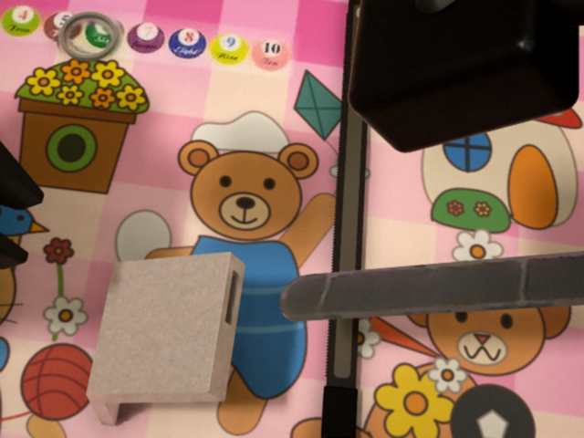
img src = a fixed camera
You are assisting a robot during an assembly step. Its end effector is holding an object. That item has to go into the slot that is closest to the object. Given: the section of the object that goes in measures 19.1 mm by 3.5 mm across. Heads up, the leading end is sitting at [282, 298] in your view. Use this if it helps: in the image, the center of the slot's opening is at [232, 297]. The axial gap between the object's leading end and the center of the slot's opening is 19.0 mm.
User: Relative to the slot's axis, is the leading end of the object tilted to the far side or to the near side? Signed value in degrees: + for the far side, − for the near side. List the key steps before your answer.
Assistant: If it were straight, the object would be seen about 63° from end-on
It's seen about 62° from end-on
Its back end leans 63 - 62 = 1° to the near side, so its leading end points to the far side
=> 1
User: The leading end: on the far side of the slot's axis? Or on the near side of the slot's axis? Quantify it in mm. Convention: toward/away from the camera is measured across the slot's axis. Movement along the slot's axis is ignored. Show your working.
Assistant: Leading end at [282, 298], slot at [232, 297]
Gap along the axis ≈ 19.0 mm
Pushed straight in, it lands at [235, 301]
Its miss has a component of 3.0 px to the far side
Scale that way ≈ 1.41 px/mm
Offset = 3.0 / 1.41 = 2.1 mm
=> 2.1 mm to the far side
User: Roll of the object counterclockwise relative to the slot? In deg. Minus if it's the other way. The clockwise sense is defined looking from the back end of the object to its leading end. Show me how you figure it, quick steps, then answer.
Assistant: Across its leading end, its midline runs from [277, 311] to [286, 285]
Matched to the slot, that would run from [280, 314] to [284, 282]
So it's rolled about 20° clockwise
=> -20
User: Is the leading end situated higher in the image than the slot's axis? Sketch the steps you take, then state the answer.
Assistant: Leading end at [282, 298], slot at [232, 297]
Gap along the axis ≈ 19.0 mm
Pushed straight in, it lands at [235, 301]
Its miss has a component of 4.5 px toward the bottom of the picture
Scale that way ≈ 2.81 px/mm
Offset = 4.5 / 2.81 = 1.6 mm
=> no
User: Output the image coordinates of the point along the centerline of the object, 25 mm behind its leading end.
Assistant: [347, 293]
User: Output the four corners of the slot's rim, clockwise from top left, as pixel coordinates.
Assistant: [233, 269], [239, 274], [231, 325], [225, 321]
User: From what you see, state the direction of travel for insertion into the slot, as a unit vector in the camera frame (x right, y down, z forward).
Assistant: [-0.89, 0.10, 0.44]
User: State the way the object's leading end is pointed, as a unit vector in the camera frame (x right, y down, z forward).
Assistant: [-0.89, 0.10, 0.45]
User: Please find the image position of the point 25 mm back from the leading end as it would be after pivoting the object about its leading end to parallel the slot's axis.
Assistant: [348, 294]
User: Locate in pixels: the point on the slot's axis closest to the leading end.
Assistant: [279, 294]
